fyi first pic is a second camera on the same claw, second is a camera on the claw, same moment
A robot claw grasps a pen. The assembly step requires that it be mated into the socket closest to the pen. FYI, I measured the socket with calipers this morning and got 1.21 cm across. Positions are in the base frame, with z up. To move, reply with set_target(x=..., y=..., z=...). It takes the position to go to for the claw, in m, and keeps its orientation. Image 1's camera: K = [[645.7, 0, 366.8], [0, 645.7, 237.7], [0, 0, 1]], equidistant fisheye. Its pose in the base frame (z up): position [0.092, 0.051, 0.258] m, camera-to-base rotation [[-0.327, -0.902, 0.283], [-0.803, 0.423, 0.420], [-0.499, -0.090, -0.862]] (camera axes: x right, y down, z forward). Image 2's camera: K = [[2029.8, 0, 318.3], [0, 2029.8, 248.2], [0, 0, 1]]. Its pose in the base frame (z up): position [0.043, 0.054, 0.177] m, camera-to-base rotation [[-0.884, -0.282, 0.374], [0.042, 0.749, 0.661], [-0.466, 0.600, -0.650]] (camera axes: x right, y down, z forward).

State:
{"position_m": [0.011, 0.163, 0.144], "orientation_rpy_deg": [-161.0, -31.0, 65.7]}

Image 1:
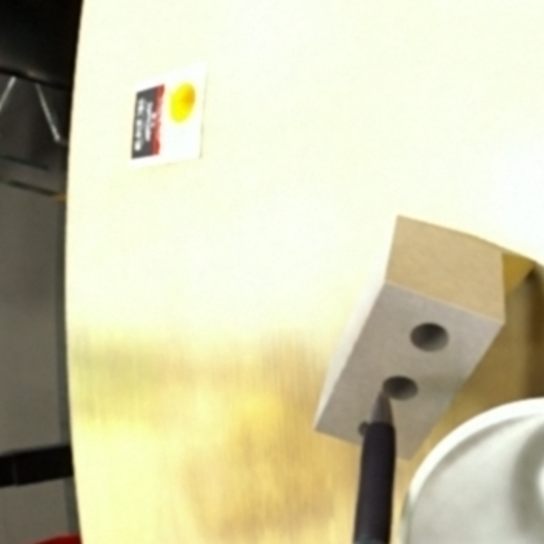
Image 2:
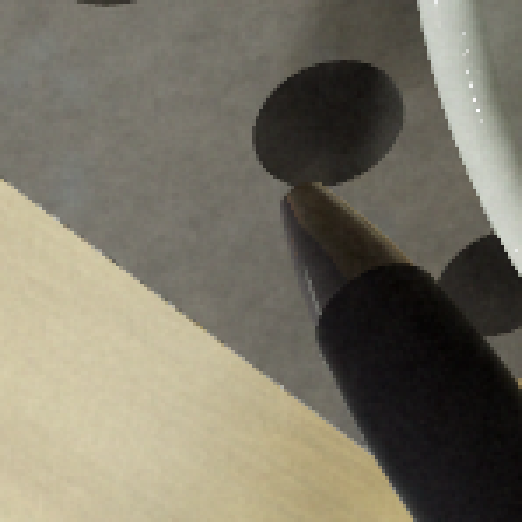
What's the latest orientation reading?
[-161.0, -31.0, 65.7]
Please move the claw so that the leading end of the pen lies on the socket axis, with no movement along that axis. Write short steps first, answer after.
Now at [0.011, 0.163, 0.144]
Move by [-0.002, -0.004, -0.002]
x: 0.011 - 0.002 = 0.009
y: 0.163 - 0.004 = 0.159
z: 0.144 - 0.002 = 0.142
Answer: set_target(x=0.009, y=0.159, z=0.142)
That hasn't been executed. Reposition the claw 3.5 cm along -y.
set_target(x=0.011, y=0.128, z=0.144)
